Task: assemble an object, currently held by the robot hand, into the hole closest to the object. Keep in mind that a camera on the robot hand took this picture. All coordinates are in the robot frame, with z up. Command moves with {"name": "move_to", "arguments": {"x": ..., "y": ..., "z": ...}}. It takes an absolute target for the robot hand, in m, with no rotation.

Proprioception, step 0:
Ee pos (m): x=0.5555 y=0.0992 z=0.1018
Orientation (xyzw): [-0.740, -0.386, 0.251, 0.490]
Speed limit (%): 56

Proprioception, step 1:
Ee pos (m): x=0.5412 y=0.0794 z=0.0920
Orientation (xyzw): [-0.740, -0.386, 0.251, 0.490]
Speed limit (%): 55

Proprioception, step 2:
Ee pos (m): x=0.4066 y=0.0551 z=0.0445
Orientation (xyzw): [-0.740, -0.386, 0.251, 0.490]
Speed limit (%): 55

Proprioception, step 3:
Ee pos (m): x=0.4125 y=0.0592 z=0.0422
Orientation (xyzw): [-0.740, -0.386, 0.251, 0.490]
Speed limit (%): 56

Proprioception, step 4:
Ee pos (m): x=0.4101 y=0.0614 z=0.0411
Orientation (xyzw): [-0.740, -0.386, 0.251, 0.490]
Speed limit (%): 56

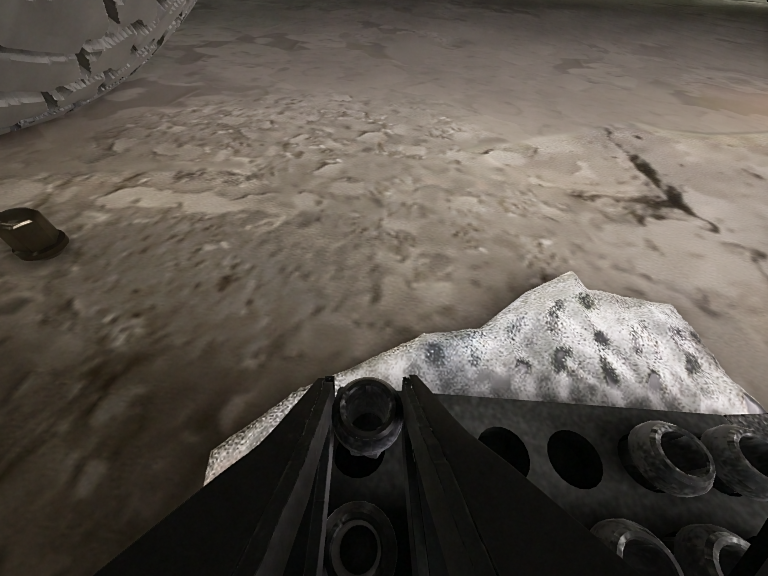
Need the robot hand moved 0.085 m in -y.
{"name": "move_to", "arguments": {"x": 0.4101, "y": -0.0236, "z": 0.0411}}
